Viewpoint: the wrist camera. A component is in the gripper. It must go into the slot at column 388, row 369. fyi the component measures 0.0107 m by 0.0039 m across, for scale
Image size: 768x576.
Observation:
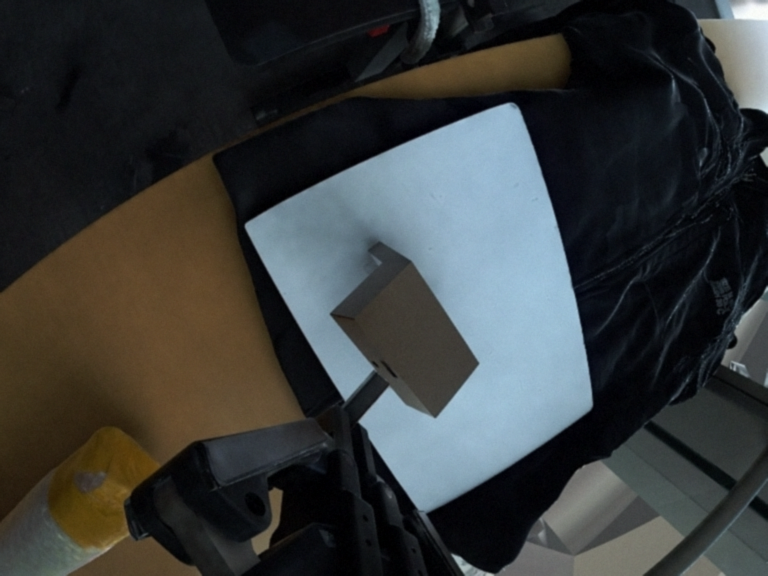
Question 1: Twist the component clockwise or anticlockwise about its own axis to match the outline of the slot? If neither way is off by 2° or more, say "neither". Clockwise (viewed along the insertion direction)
clockwise

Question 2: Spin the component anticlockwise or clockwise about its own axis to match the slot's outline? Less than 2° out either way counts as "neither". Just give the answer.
clockwise

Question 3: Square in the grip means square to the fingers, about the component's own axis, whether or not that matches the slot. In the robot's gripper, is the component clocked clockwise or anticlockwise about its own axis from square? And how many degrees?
anticlockwise, 27°

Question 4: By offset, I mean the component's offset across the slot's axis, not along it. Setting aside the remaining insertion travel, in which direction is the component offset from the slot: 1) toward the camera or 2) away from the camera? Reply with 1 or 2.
1

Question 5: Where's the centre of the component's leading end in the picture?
(382, 376)

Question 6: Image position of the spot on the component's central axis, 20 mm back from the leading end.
(355, 407)

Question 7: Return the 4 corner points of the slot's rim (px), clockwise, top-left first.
(378, 359), (384, 361), (398, 378), (392, 376)

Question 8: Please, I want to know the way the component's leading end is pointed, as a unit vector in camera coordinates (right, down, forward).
[0.63, -0.67, 0.39]

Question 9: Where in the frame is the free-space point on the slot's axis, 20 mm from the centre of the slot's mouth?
(361, 398)

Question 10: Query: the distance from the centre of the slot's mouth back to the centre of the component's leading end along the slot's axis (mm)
5.8 mm

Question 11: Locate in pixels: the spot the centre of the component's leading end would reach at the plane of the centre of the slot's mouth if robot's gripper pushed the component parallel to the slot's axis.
(390, 367)

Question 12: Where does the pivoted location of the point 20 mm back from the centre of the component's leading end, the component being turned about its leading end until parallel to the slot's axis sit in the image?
(354, 407)

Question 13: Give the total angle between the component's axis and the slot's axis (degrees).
2°
